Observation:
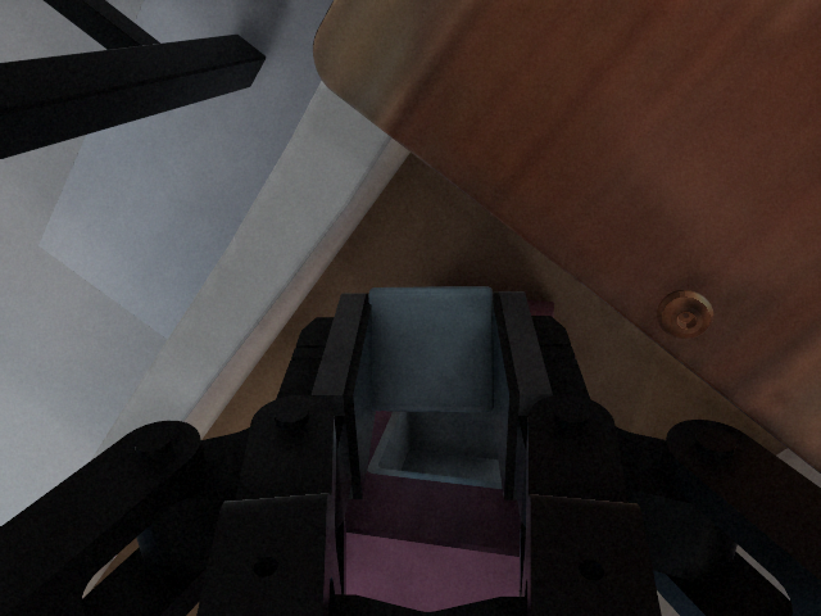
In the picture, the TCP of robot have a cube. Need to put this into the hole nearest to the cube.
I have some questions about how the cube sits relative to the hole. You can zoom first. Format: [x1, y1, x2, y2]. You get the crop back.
[290, 300, 560, 570]
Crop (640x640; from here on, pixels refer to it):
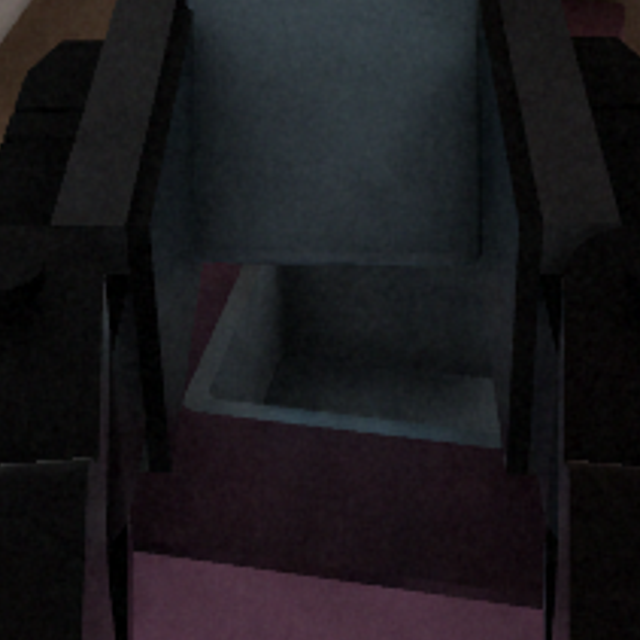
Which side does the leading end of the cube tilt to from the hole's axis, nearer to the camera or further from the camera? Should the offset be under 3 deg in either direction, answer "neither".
nearer
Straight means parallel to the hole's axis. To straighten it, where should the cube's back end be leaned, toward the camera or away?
It should be leaned toward the camera.
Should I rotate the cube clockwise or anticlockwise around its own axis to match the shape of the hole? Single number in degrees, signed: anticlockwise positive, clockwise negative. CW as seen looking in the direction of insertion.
-7.2
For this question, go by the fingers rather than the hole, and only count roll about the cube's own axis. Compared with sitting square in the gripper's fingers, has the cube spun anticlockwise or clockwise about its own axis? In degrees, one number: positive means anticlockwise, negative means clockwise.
-3.9
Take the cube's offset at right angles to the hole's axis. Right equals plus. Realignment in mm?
2.9 mm
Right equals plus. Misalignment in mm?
-2.9 mm
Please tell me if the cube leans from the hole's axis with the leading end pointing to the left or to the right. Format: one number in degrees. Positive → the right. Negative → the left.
-0.7
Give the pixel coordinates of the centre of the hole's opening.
(378,324)
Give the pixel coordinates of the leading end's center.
(344,242)
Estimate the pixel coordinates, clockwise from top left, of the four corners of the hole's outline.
(275,235), (532,259), (505,434), (205,398)
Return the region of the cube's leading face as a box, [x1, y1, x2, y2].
[187, 220, 482, 269]
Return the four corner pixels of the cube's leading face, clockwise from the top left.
(230,220), (478,222), (482,269), (187,265)
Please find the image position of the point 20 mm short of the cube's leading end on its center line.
(342,15)
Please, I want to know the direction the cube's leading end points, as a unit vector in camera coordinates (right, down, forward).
[0.01, 1.00, 0.02]
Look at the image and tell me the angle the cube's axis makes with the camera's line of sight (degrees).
80.5 deg
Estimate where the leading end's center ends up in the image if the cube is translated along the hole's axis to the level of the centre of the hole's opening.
(346,321)
